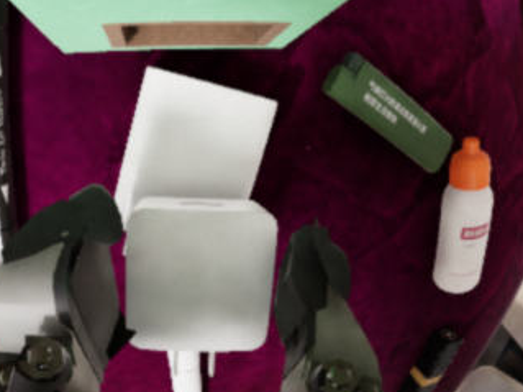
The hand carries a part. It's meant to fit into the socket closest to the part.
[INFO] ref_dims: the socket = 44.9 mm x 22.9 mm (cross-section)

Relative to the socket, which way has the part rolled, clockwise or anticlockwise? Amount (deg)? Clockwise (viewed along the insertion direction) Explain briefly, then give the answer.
Across its leading end, its midline runs from [137, 201] to [265, 205]
Matched to the socket, that would run from [136, 201] to [263, 204]
So it's rolled about 4° anticlockwise
Answer: 4 degrees anticlockwise
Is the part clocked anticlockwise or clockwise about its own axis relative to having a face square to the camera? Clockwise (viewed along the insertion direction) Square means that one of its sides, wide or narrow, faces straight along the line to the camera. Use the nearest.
Clockwise
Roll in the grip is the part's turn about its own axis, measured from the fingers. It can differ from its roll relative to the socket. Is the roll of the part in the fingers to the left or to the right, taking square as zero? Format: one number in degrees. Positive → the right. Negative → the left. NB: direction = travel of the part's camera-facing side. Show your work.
Across its leading end, its midline runs from [137, 201] to [265, 205]
Square in the fingers, that would run from [137, 200] to [265, 205]
So it's rolled about 2° to the right
Answer: 2
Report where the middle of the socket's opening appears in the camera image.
[195, 35]
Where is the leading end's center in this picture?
[201, 203]
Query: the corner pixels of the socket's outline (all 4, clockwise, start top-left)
[120, 25], [274, 24], [254, 43], [126, 46]
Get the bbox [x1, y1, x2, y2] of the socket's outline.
[120, 24, 274, 46]
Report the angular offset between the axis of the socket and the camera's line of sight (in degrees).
74
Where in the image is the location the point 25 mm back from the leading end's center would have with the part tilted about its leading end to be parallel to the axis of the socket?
[204, 278]
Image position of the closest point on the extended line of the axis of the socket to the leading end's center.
[202, 205]
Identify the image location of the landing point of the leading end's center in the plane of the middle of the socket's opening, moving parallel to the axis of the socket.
[194, 36]
